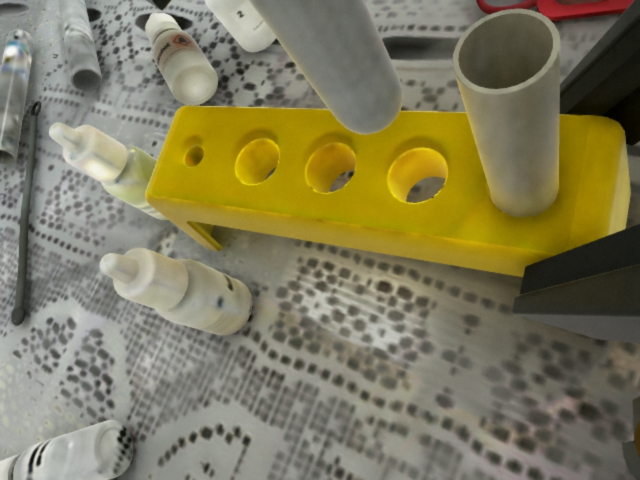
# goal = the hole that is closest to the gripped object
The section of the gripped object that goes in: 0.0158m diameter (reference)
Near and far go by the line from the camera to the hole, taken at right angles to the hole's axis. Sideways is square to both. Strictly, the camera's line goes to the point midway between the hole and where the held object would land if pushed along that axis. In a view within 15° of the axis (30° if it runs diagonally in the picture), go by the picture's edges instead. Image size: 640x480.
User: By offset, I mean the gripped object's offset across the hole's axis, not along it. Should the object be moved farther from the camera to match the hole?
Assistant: No

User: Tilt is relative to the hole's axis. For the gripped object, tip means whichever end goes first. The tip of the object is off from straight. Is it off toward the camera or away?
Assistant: toward

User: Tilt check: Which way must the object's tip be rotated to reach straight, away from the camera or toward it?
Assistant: The tip must be rotated 2° away from the camera.

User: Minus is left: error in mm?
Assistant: -0.9 mm

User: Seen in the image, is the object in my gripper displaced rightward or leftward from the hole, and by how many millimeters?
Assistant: Leftward, 0.9 mm
